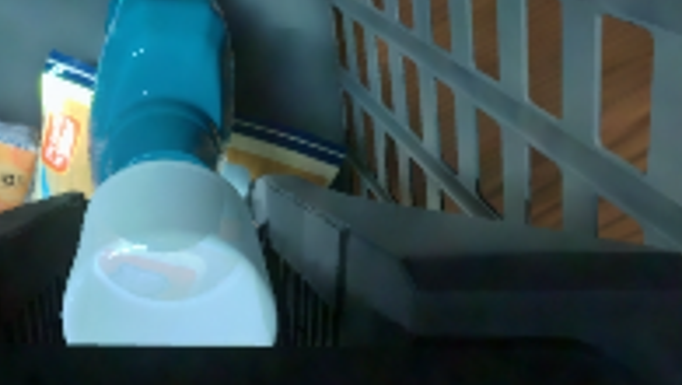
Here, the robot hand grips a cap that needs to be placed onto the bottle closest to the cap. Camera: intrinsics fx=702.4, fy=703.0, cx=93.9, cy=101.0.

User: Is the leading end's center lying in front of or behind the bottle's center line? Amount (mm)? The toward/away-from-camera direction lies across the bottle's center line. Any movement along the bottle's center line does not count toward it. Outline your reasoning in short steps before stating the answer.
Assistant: Leading end at [166, 236], bottle at [164, 205]
Gap along the axis ≈ 20.4 mm
Pushed straight on, it lands at [163, 184]
Its miss has a component of 20.8 px toward the viewer
Scale that way ≈ 4.05 px/mm
Offset = 20.8 / 4.05 = 5.1 mm
Answer: in front, 5.1 mm

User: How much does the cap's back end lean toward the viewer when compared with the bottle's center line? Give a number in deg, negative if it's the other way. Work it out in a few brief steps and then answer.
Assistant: Leading end at [166, 236]
20 mm back along its center line: [168, 302]
If it were straight, that would be at [169, 303]
The difference has a component of 0.5 px toward the viewer
At about 5.06 px/mm, that's 0.5 / 5.06 = 0.1 mm
Its back end leans asin(0.1 / 20) = 0° that way
Answer: 0

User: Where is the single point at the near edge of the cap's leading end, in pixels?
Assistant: [162, 157]

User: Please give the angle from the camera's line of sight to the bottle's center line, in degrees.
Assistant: 30°

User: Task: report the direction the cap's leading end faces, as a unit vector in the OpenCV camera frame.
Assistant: [0.08, -0.37, 0.93]

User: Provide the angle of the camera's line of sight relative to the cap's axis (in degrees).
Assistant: 32°
